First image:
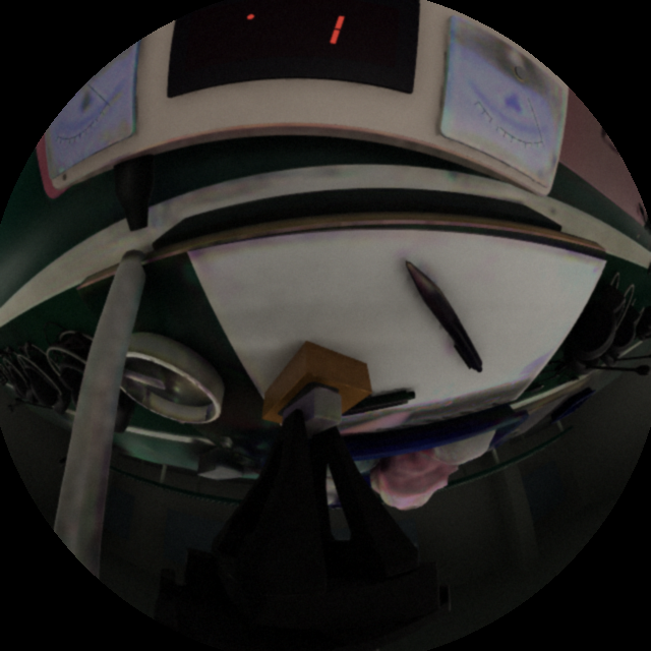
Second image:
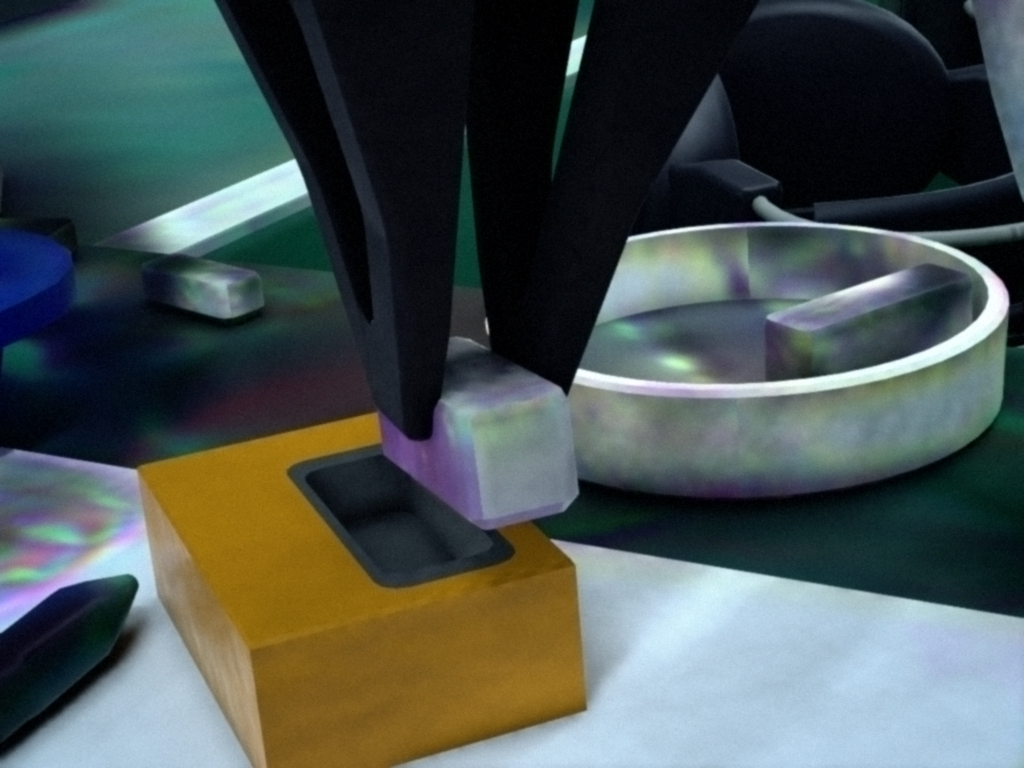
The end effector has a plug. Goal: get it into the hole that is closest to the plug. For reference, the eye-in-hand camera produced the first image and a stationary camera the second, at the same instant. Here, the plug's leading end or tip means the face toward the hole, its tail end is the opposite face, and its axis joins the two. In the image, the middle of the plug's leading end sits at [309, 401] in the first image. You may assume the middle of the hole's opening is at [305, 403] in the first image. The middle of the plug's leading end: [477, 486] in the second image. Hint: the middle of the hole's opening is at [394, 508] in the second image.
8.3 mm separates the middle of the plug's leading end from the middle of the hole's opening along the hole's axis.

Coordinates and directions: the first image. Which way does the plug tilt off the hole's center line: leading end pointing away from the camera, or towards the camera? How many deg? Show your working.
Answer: Leading end at [309, 401]
10 mm back along its center line: [308, 419]
If it were straight, that would be at [310, 418]
The difference has a component of 0.8 px away from the camera
At about 0.83 px/mm, that's 0.8 / 0.83 = 1.0 mm
Its tail end leans asin(1.0 / 10) = 6° that way, so its leading end points towards the camera
So: towards, 6°

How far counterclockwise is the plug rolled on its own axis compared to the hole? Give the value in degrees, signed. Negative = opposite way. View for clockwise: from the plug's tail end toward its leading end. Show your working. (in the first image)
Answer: Across its leading end, its midline runs from [297, 397] to [321, 404]
Matched to the hole, that would run from [297, 397] to [321, 404]
So it's rolled about 0°
So: 0

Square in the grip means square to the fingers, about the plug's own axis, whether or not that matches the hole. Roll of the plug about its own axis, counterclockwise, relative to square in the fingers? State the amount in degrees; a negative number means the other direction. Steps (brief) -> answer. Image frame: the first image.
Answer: Across its leading end, its midline runs from [297, 397] to [321, 404]
Square in the fingers, that would run from [297, 398] to [321, 404]
So it's rolled about 1° clockwise
So: -1

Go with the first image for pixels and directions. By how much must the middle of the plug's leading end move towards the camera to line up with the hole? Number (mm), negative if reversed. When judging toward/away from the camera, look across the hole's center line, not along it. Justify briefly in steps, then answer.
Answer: The first image: leading end at [309, 401], hole at [305, 403]
The second image: leading end at [477, 486], hole at [394, 508]
Let g be the gap along the axis, d the offset away from the first image's camera, and s the offset to the right in the first image
s ≈ 2.3 mm
In the first image it looks -1.2 mm out along the axis: 0.88 g + 0.48 d = -1.2
In the second image it looks 11.1 mm across the axis (right is positive): -0.71 d - 0.71 s = 11.1
Solving: g = 8.4 mm, d = -17.9 mm
So: -17.9
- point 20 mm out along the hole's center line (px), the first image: [305, 434]
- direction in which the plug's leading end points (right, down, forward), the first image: [0.02, -0.74, 0.67]
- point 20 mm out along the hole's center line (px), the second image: [379, 374]
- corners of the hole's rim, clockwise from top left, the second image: [299, 473], [401, 449], [500, 548], [385, 577]
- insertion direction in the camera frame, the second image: [0.08, 0.93, 0.36]
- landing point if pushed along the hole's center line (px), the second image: [483, 543]
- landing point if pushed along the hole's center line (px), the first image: [309, 387]
